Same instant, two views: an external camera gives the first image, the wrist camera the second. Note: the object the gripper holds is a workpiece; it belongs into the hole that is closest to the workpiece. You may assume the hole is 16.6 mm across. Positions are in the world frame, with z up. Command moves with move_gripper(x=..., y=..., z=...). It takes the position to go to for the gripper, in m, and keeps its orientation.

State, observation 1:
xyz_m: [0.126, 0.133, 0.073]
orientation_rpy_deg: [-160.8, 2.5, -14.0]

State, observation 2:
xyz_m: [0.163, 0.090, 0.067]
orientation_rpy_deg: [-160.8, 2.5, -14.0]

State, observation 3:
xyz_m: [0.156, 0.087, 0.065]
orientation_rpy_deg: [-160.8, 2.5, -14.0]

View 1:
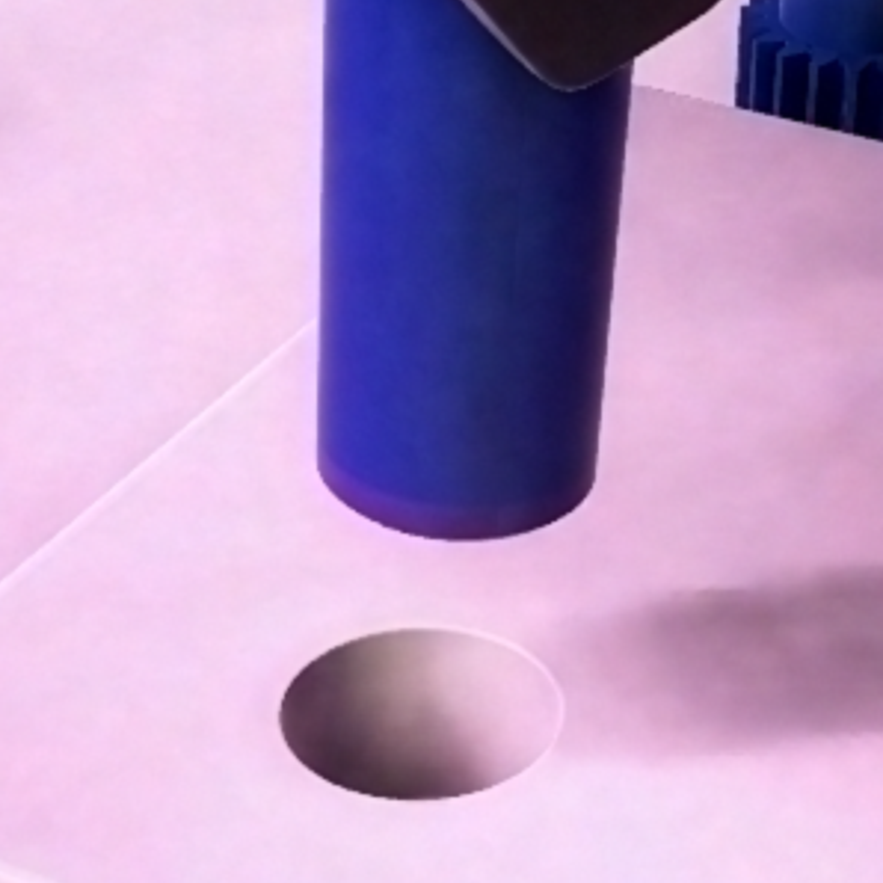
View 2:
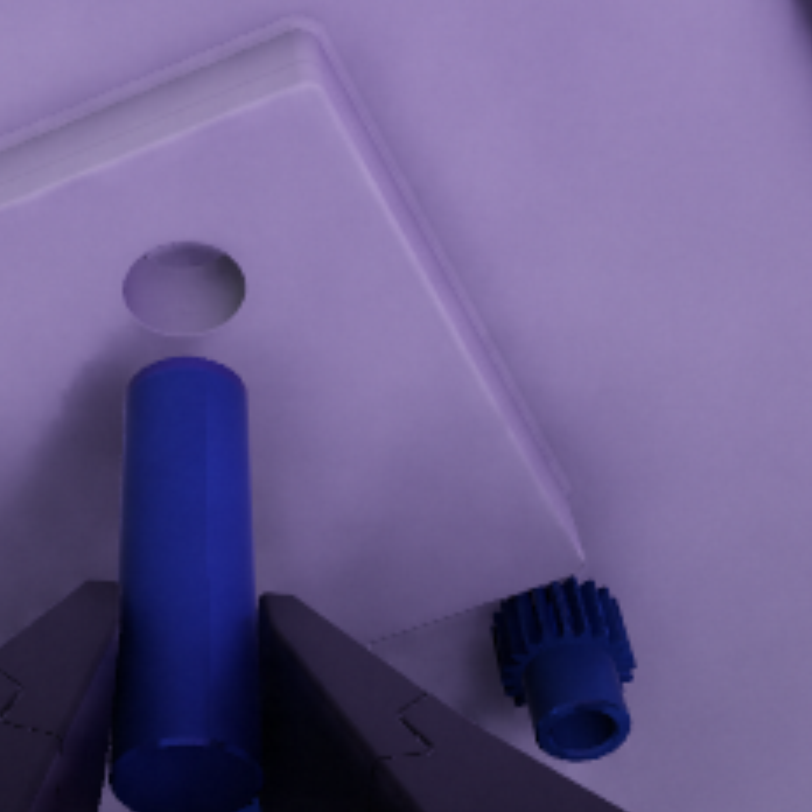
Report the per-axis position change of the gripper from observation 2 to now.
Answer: [-0.007, -0.003, -0.002]
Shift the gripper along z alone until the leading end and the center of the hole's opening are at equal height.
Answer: move_gripper(x=0.156, y=0.087, z=0.049)
